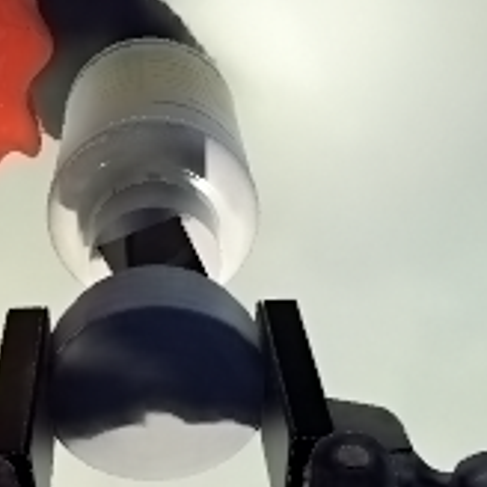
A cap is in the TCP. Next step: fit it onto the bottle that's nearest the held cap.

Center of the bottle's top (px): [155, 265]
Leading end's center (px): [156, 347]
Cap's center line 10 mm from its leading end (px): [157, 380]
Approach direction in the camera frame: [-0.08, -0.56, 0.82]
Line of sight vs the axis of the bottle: 32°
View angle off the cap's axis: 37°
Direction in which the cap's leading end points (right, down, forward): [-0.09, -0.55, 0.83]
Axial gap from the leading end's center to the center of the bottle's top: 45 mm
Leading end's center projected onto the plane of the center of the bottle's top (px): [152, 229]
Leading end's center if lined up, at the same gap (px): [159, 387]
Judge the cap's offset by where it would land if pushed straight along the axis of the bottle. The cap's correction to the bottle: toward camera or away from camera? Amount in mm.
Away from camera, 10 mm.
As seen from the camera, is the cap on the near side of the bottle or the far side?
near
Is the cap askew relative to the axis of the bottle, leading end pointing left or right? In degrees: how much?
0°
